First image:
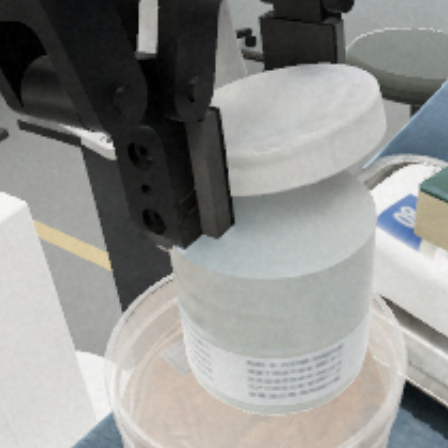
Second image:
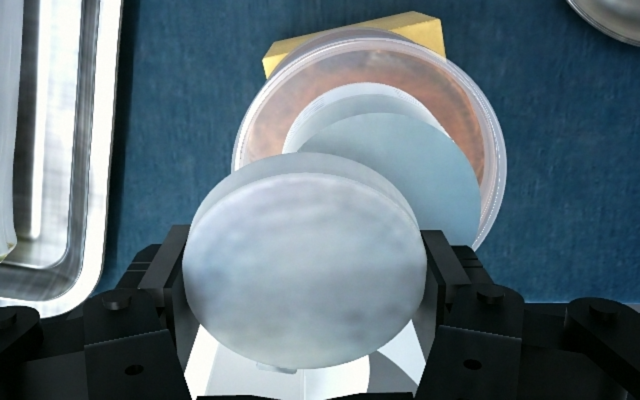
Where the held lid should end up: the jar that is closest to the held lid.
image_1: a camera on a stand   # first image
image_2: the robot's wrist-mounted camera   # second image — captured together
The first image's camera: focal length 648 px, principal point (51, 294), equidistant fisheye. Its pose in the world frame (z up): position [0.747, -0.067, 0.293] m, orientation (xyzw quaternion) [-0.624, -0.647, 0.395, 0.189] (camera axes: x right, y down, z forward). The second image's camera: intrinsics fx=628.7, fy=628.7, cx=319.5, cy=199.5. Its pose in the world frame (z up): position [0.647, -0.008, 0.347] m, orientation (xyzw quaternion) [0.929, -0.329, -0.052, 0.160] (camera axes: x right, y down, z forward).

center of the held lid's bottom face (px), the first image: (280, 142)
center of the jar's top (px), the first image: (270, 208)
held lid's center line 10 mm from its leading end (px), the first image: (269, 103)
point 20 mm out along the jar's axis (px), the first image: (263, 128)
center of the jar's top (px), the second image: (377, 215)
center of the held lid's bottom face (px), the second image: (305, 254)
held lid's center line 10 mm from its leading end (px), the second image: (305, 282)
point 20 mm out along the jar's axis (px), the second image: (386, 250)
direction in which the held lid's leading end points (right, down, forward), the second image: [-0.03, -0.52, 0.85]
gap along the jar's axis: 7 mm
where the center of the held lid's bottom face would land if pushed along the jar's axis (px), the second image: (305, 242)
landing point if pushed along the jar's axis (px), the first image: (282, 167)
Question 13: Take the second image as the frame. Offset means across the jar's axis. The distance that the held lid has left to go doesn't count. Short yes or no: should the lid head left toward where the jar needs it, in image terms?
No
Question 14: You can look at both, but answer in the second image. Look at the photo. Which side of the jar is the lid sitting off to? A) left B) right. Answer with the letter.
A
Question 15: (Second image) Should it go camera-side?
Yes.
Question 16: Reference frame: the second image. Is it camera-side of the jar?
No.
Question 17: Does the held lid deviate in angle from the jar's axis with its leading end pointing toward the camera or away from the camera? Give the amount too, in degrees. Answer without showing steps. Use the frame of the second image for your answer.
12 degrees toward
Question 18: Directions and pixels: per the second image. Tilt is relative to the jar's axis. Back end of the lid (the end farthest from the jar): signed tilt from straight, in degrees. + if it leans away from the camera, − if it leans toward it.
12°
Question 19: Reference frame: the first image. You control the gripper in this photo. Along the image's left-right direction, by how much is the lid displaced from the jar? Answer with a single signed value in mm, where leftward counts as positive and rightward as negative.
-4 mm
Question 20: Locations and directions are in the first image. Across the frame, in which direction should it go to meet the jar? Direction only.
left
